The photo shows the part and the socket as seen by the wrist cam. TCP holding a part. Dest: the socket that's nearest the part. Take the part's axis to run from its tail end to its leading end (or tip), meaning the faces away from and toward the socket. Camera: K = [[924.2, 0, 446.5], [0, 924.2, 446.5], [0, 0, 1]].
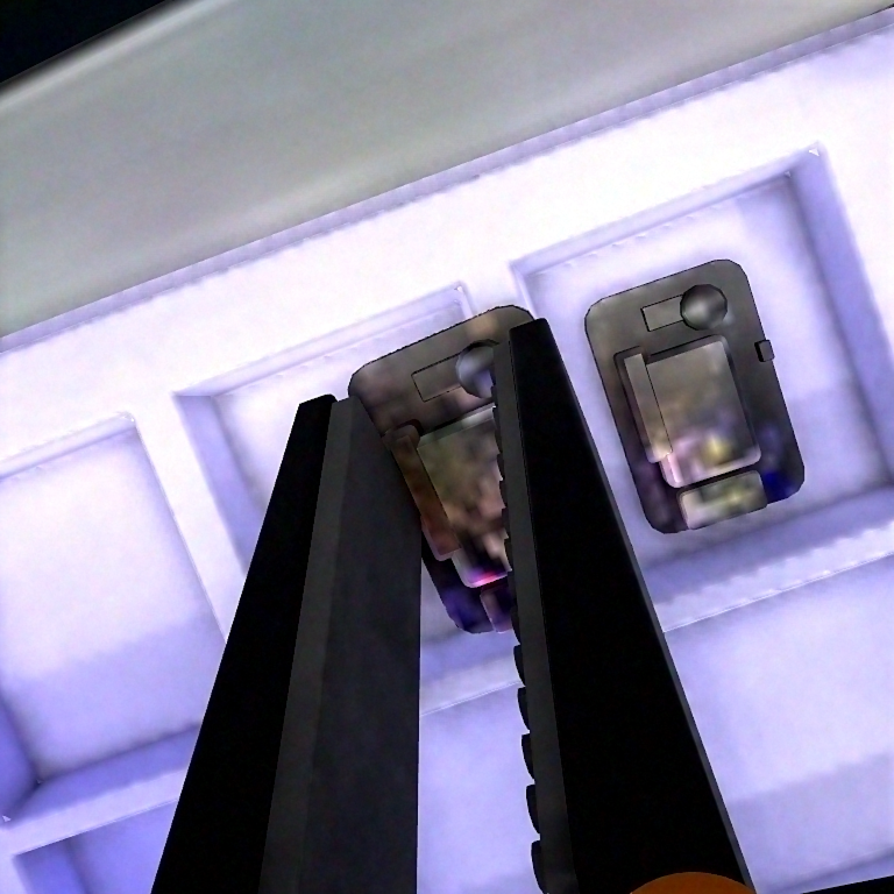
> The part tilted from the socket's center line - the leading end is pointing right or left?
Right
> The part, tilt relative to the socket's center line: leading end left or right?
Right
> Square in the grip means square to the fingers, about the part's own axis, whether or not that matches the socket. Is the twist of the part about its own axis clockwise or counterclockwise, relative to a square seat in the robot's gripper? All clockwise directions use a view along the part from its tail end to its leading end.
Counterclockwise
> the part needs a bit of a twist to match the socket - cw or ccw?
cw
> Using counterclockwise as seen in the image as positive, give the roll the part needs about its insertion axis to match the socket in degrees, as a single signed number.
-3
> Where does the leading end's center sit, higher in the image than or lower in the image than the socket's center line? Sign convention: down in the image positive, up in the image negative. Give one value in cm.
-0.83
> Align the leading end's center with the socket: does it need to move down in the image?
Yes
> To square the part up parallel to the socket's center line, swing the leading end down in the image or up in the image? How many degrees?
Down, 7°
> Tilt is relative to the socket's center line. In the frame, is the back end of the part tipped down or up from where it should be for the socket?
down
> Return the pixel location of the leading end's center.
(492, 474)
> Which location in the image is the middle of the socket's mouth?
(381, 509)
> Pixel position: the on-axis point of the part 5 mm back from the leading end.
(489, 485)
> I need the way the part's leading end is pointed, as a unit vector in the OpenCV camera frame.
[0.12, -0.24, 0.96]
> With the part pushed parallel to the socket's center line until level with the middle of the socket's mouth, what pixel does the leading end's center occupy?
(492, 456)
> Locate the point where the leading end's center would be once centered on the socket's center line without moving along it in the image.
(365, 535)
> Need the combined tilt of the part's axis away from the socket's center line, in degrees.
8°
